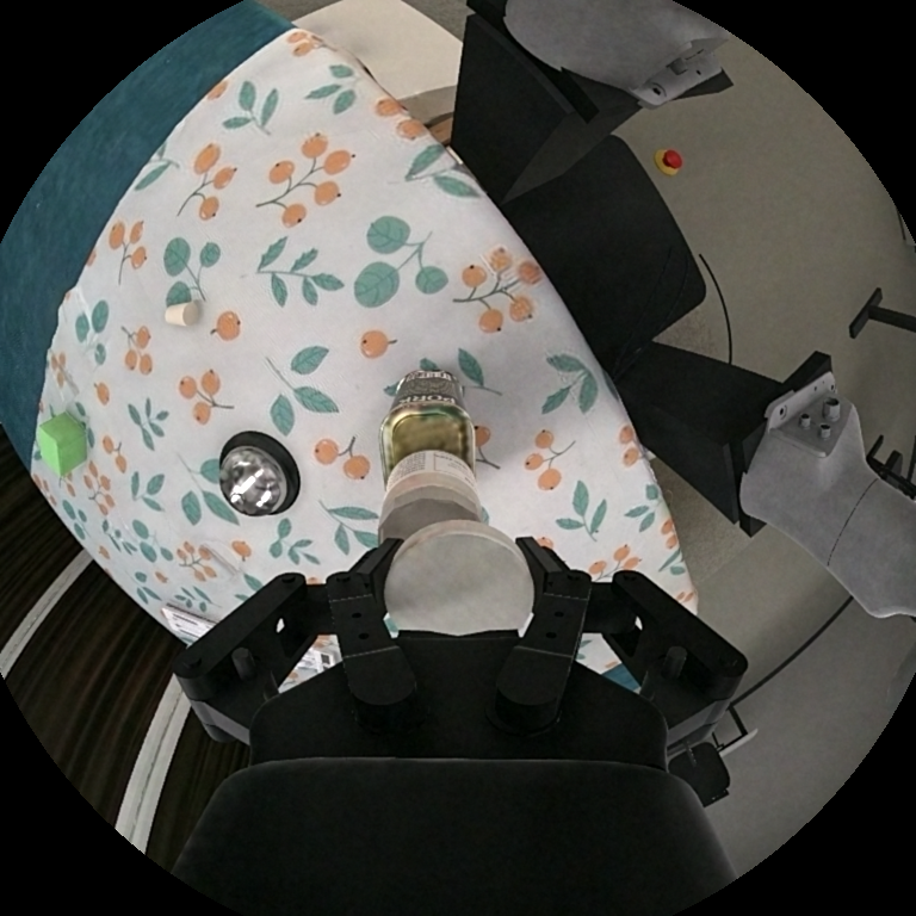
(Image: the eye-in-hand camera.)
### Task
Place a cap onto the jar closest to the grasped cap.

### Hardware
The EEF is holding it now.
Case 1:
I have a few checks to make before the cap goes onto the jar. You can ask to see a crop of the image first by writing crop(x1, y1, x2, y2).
crop(340, 430, 610, 700)
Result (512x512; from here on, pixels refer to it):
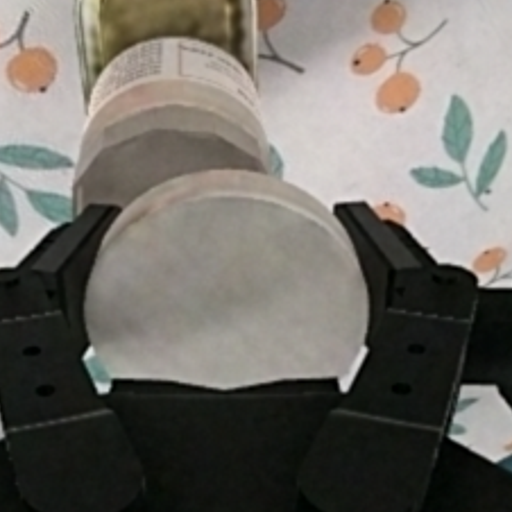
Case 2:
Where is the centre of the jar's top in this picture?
(174, 218)
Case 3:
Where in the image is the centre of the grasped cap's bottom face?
(226, 292)
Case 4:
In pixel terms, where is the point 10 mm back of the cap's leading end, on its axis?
(226, 318)
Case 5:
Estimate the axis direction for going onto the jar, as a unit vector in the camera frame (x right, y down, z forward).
[-0.06, -0.42, 0.90]
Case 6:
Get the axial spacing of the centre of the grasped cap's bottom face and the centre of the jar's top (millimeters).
22 mm
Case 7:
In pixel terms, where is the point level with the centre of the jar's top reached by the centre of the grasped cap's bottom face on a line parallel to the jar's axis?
(220, 226)
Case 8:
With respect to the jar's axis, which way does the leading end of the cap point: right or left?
right
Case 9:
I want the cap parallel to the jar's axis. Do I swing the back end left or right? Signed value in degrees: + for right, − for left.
+4.1
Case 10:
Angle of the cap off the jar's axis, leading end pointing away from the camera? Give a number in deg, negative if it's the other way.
+15.3
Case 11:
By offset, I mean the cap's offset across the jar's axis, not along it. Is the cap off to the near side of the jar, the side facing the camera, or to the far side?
far
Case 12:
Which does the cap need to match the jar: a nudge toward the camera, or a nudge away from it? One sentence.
It needs a nudge toward the camera.
